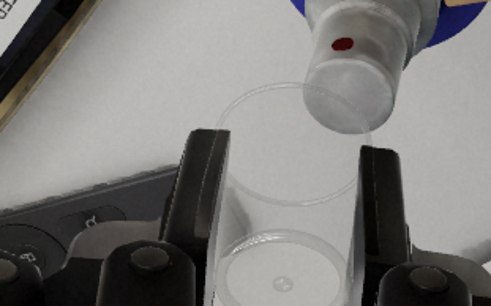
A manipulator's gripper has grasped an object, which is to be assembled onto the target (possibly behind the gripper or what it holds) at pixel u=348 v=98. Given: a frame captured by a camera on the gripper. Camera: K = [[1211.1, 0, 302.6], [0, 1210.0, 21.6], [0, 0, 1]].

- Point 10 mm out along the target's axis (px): x=339, y=131
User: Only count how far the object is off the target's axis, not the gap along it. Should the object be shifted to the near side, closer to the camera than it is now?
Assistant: No
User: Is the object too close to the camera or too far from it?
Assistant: Too close
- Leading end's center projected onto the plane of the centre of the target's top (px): x=311, y=83
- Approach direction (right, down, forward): [0.18, -0.53, 0.83]
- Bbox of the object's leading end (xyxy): [213, 81, 371, 203]
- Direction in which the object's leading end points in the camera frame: [0.04, -0.55, 0.83]
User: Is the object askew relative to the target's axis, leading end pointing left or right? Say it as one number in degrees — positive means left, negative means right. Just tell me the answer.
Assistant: 8
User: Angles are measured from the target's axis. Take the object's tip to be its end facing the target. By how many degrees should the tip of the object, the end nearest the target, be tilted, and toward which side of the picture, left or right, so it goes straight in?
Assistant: 8° to the right
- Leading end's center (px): x=292, y=144
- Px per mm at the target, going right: 5.4
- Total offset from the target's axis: 7 mm
